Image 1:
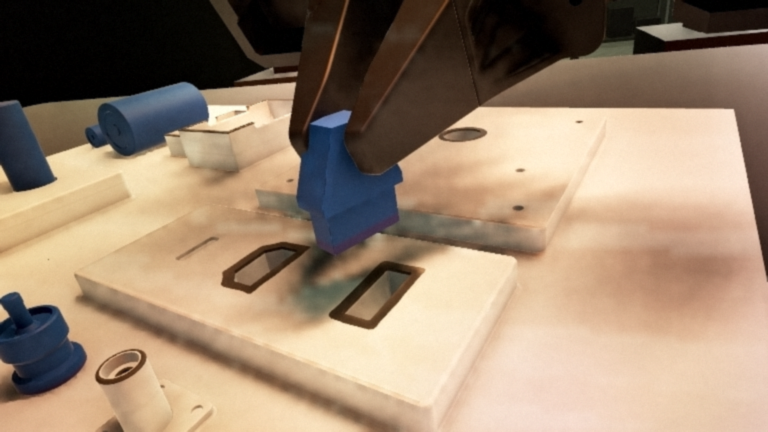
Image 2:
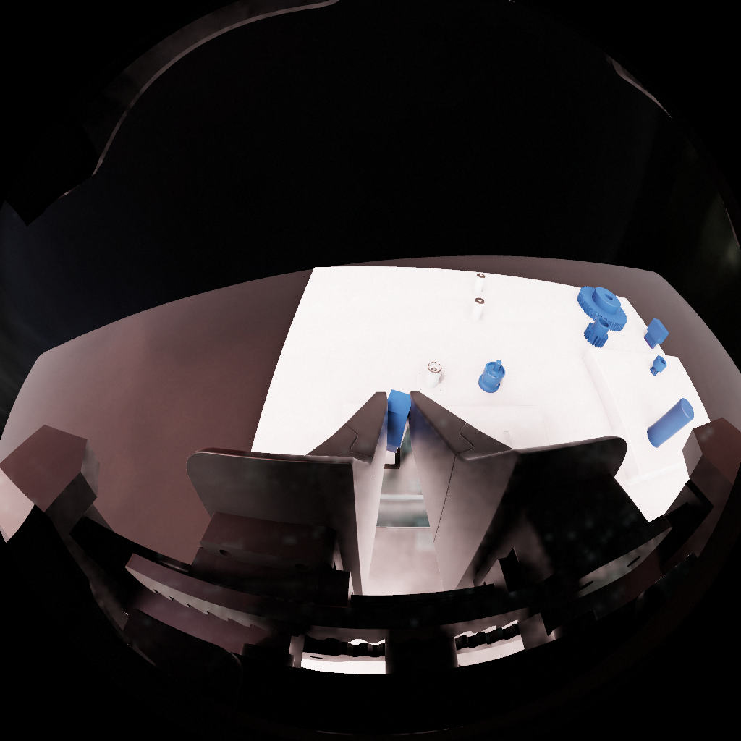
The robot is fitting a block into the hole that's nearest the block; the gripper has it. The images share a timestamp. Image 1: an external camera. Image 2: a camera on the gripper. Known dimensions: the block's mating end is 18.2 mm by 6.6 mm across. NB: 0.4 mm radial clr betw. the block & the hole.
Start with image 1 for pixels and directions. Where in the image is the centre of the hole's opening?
(378, 291)

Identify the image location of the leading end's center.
(359, 233)

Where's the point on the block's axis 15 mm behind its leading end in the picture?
(347, 169)

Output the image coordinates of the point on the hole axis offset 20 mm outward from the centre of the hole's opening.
(366, 214)

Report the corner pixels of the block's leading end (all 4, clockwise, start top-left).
(317, 246), (380, 213), (399, 220), (335, 256)

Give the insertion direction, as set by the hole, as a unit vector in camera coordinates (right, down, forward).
[0.13, 0.89, 0.43]

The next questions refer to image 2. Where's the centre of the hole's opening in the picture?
(387, 445)

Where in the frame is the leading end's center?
(395, 433)

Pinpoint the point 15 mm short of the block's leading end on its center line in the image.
(397, 416)

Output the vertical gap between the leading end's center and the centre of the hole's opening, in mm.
14.7 mm

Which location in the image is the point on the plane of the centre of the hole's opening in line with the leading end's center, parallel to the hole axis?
(393, 446)

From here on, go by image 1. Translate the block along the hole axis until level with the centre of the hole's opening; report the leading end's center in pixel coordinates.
(369, 288)

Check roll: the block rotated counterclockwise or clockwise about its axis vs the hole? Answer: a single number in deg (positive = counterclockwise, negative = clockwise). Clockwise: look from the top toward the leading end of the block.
-17

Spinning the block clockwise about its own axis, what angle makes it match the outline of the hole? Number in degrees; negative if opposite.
-17

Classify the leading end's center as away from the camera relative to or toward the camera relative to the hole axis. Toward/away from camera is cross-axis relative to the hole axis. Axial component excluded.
away

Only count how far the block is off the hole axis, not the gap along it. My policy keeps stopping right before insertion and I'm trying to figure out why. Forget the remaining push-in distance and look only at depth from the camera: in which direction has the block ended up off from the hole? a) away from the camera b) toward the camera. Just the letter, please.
a

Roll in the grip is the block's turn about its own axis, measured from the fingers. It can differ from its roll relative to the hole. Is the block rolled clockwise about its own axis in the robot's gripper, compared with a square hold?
yes

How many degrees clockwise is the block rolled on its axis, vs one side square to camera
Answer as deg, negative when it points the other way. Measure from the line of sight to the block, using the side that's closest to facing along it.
-34

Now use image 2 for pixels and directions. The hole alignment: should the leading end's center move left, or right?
left

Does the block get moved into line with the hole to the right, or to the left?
left
